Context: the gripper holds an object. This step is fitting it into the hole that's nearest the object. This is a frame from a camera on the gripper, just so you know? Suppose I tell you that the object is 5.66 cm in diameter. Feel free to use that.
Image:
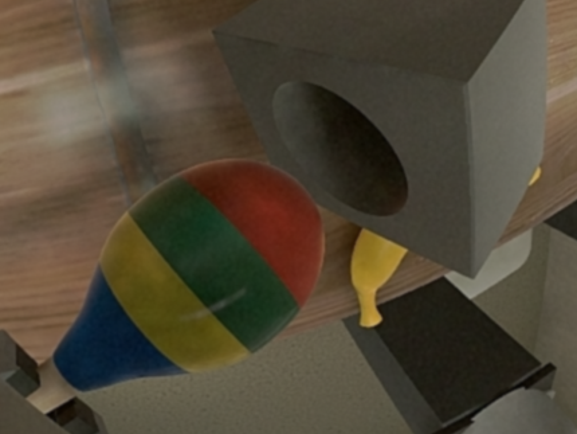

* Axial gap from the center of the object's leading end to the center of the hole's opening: 18.9 mm
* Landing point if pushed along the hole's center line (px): (338, 150)
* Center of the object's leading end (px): (300, 187)

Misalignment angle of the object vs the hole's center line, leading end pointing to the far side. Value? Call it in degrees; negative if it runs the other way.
-4.6

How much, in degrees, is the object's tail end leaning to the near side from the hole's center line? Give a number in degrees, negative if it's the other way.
-4.6
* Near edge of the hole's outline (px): (368, 119)

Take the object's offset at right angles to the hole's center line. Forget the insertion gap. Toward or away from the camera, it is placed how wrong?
Too much toward the camera

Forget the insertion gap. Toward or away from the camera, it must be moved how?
Away from the camera
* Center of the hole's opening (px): (335, 153)

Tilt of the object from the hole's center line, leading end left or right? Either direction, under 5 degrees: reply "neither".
neither
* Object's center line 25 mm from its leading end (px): (240, 240)
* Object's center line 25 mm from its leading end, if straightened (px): (242, 241)
